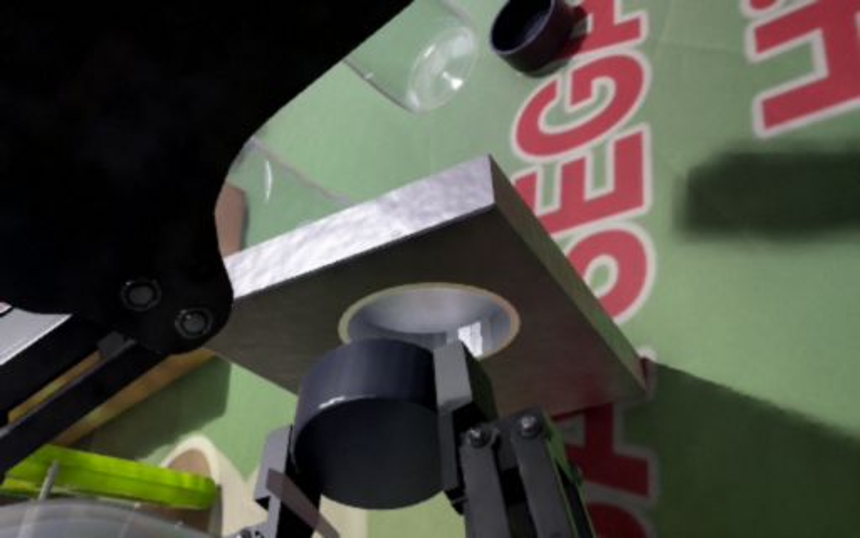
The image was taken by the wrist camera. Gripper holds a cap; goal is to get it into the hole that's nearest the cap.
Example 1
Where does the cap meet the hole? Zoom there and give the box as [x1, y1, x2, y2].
[80, 58, 560, 538]
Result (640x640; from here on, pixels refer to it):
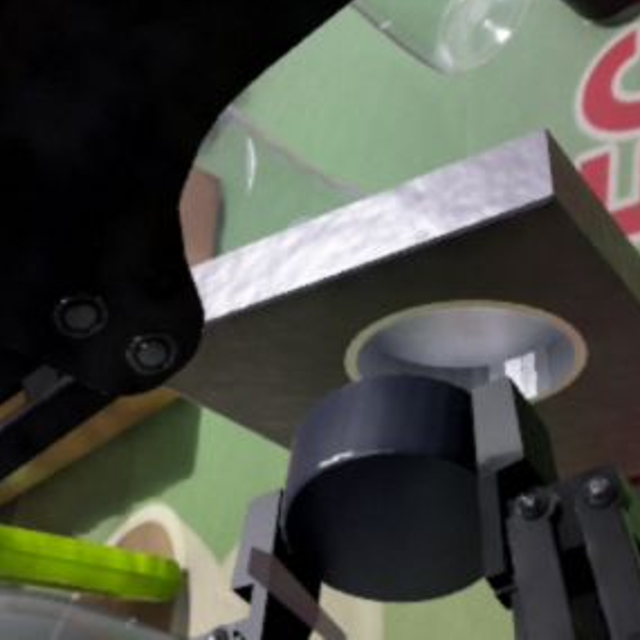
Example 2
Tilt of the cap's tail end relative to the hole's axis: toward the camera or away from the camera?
Toward
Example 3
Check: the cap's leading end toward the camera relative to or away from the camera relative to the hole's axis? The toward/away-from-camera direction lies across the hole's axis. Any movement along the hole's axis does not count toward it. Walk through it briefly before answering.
Leading end at [402, 457], hole at [466, 363]
Gap along the axis ≈ 24.7 mm
Pushed straight in, it lands at [401, 340]
Its miss has a component of 24.6 px toward the camera
Scale that way ≈ 2.35 px/mm
Offset = 24.6 / 2.35 = 10.5 mm
=> Toward
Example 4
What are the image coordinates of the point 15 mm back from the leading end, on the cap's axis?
[399, 520]
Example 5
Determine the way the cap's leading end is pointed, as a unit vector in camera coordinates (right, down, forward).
[-0.02, -0.57, 0.82]
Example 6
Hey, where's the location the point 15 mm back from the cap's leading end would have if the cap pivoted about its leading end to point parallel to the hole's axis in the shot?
[402, 536]
